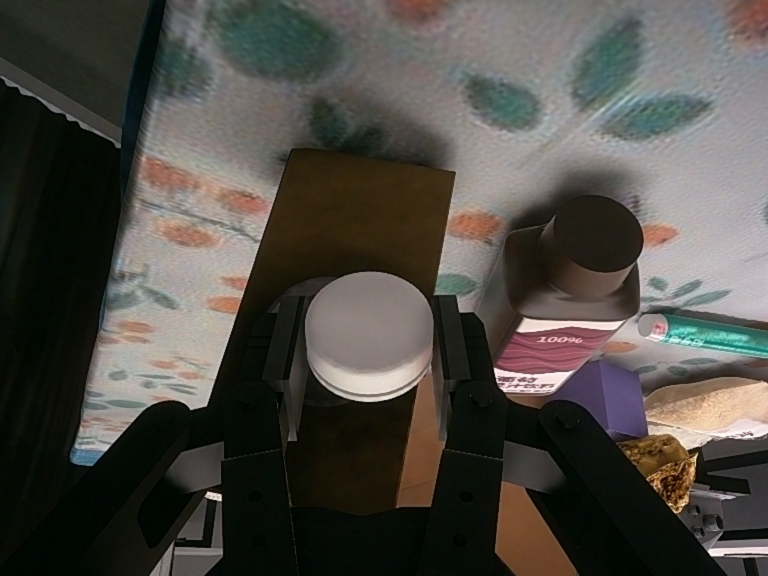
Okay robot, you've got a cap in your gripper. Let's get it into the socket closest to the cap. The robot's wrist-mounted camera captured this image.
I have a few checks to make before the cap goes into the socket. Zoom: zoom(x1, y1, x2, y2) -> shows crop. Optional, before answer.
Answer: zoom(180, 70, 580, 470)
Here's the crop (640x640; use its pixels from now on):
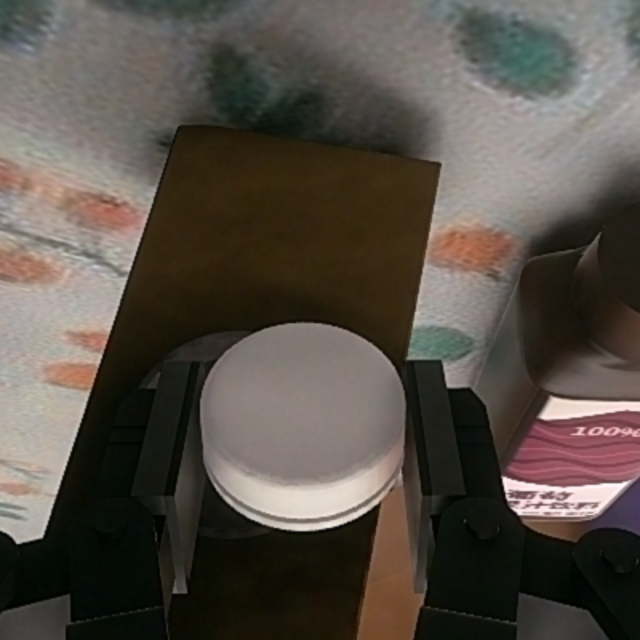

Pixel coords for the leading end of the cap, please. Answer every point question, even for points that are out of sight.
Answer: [304, 442]

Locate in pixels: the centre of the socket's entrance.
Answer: [234, 429]

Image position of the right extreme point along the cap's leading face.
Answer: [403, 429]

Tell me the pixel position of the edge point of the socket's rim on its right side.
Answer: [335, 415]

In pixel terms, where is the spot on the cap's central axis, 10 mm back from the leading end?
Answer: [303, 410]

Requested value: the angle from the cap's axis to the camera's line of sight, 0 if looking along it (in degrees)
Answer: 34°

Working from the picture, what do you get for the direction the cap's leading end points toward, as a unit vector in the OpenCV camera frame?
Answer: [0.00, 0.64, 0.77]

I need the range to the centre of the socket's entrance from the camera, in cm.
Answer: 19.1 cm

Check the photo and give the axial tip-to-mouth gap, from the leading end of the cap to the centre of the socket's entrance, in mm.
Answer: 7 mm

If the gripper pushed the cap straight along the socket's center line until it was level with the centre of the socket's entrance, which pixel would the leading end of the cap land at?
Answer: [304, 454]

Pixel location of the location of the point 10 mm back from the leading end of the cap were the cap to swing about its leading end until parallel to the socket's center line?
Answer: [303, 422]

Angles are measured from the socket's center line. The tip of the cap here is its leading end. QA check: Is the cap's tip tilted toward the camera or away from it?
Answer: The tip is tilted 14° toward the camera.

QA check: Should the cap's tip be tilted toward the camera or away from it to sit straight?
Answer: The tip should be tilted 14° away from the camera.

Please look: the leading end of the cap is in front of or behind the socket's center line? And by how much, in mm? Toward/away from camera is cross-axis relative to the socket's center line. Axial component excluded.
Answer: in front, 7 mm

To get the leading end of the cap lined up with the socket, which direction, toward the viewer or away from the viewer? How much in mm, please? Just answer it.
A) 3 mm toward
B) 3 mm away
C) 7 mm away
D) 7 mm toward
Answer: C
